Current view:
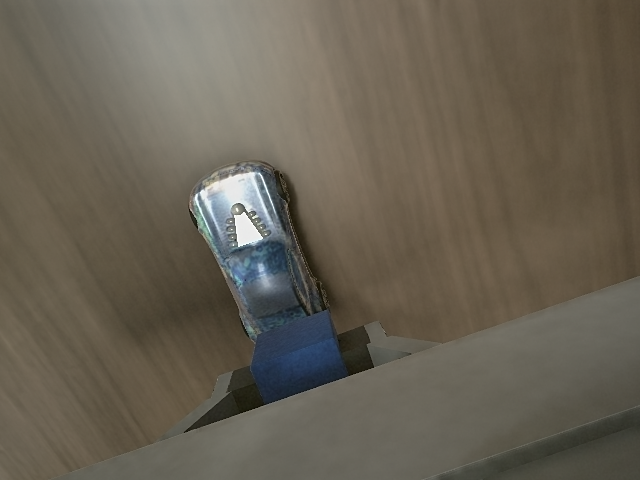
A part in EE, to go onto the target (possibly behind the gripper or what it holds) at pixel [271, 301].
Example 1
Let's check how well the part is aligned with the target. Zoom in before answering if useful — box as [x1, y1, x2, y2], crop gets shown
[210, 250, 410, 450]
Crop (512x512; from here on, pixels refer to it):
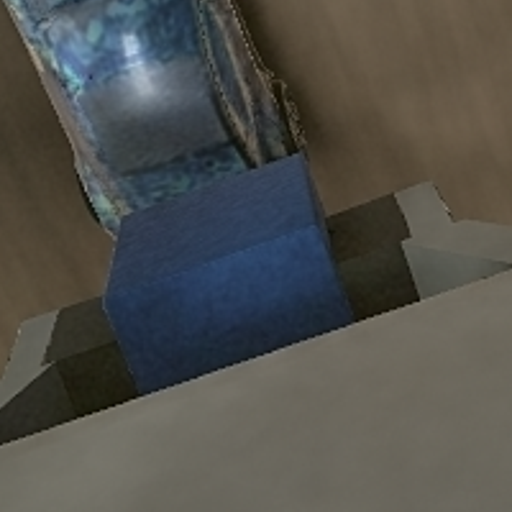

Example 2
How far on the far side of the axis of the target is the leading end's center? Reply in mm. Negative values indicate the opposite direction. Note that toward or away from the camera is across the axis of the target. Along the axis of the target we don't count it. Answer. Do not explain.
+11

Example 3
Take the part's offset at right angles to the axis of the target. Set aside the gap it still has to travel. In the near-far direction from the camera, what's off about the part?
It's too far from the camera.

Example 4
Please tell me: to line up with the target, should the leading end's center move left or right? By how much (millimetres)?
12 mm left

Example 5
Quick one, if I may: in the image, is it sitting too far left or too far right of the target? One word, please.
right

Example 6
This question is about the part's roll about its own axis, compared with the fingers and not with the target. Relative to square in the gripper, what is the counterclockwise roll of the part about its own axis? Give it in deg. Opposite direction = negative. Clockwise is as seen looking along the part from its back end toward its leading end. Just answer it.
+1

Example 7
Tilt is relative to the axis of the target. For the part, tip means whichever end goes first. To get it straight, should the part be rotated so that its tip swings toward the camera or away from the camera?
Toward the camera

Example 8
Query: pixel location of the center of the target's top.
(156, 130)

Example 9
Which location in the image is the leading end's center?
(243, 268)

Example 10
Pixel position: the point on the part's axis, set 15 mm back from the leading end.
(246, 322)

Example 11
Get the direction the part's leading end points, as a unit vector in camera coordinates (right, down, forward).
[-0.05, -0.18, 0.98]

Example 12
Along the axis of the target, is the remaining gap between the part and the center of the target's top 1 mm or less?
No

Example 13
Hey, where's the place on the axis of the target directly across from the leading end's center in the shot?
(151, 193)

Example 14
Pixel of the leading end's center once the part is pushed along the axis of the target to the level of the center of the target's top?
(241, 201)
